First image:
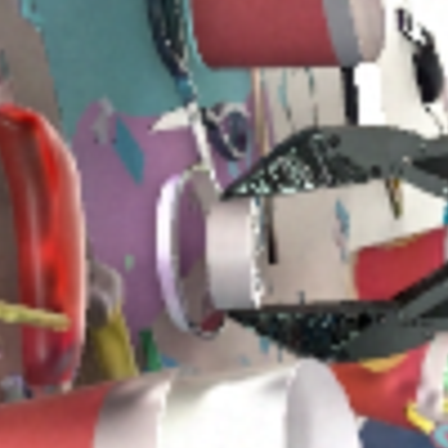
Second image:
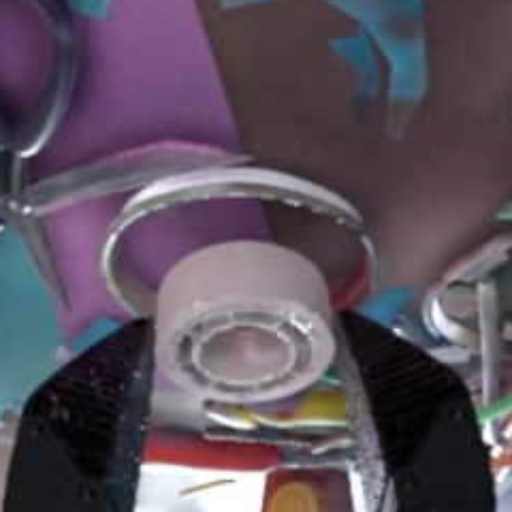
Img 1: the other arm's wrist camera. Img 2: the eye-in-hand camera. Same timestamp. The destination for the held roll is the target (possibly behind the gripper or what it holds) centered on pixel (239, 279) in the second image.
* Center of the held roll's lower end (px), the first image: (214, 255)
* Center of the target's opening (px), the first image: (205, 252)
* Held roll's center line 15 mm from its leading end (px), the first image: (244, 253)
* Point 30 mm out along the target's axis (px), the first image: (264, 247)
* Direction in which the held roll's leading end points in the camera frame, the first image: [-0.97, 0.02, 0.25]
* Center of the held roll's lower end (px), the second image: (243, 301)
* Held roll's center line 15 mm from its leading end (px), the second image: (244, 340)
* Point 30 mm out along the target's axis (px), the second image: (236, 368)
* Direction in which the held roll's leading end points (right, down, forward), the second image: [-0.02, -0.78, 0.63]
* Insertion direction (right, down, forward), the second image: [0.03, -0.88, 0.47]
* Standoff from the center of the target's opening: 5.6 mm
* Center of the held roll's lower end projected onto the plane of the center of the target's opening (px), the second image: (243, 286)
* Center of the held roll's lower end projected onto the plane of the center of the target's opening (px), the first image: (203, 256)
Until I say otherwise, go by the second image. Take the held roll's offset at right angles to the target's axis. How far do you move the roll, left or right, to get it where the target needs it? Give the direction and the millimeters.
1.4 mm left
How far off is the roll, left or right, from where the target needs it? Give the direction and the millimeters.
1.4 mm right
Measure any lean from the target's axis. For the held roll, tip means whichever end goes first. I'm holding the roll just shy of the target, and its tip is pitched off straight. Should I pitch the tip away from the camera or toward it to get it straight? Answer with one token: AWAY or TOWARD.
TOWARD
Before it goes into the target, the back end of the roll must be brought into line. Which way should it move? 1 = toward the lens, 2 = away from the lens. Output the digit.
2
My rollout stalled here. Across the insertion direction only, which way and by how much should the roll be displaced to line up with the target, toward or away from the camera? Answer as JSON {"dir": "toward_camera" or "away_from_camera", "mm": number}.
{"dir": "toward_camera", "mm": 3.9}
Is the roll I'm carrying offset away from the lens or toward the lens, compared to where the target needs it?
It's offset away from the lens.
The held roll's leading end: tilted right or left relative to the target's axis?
Left
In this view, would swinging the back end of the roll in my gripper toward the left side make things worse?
No
